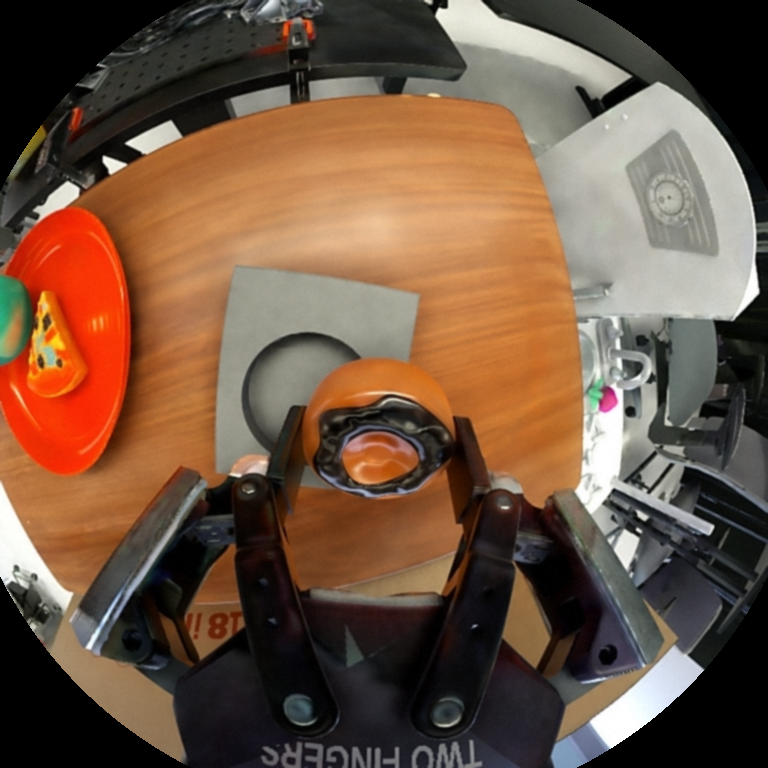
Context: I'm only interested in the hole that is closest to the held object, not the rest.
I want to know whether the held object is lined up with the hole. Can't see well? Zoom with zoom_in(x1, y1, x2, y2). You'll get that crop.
zoom_in(160, 210, 600, 650)
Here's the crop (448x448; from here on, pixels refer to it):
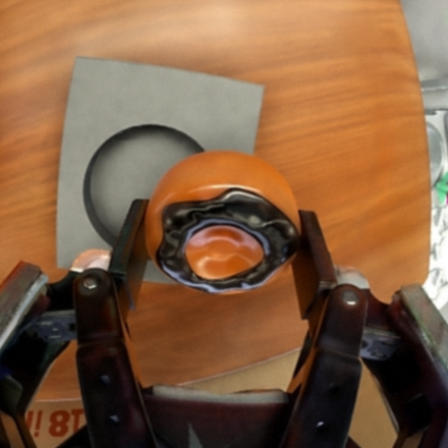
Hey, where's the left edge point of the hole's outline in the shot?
(83, 197)
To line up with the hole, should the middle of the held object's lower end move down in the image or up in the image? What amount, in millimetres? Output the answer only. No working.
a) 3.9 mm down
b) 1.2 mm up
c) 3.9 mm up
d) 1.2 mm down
c
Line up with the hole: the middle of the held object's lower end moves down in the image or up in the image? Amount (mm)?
up, 3.9 mm
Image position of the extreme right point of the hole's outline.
(220, 193)
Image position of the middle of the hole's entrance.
(150, 195)
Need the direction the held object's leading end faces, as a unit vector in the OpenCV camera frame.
[0.01, -0.53, 0.85]
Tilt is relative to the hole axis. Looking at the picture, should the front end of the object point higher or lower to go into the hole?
lower
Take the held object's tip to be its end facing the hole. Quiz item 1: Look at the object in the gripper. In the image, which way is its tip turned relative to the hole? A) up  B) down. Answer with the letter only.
A
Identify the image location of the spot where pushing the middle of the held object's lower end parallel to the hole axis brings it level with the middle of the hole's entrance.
(217, 201)
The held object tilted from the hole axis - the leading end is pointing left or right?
right
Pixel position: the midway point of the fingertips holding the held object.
(222, 216)
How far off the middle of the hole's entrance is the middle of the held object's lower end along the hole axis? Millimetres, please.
Hard to tell from nearly end-on: roughly 8 to 23 mm. A look from the side would help.
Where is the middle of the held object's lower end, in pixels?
(223, 210)
